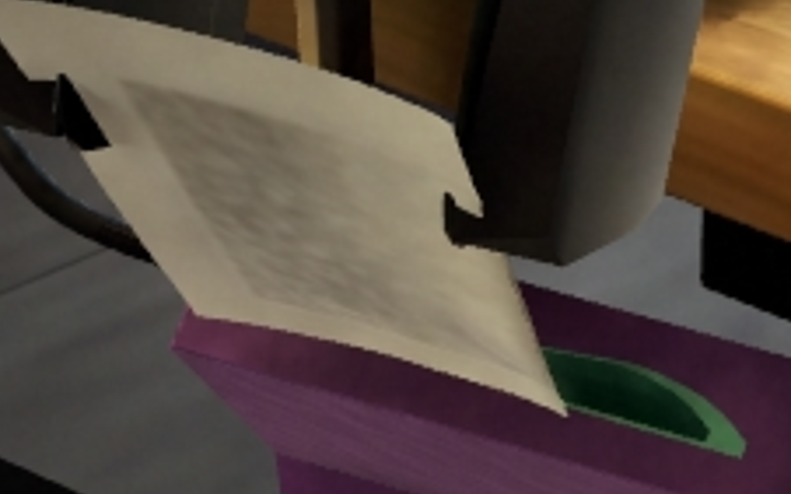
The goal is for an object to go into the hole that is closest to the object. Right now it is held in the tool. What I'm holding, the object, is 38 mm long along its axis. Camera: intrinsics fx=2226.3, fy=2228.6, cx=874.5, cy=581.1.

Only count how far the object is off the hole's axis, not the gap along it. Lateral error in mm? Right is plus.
-8.5 mm
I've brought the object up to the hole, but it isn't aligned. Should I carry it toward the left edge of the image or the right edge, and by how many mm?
The right edge, 8.5 mm
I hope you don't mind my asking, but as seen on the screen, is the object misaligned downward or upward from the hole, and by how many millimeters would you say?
Downward, 0.7 mm
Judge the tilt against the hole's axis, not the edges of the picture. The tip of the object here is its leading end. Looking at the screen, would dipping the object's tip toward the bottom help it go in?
No
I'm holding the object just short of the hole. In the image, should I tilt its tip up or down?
Up
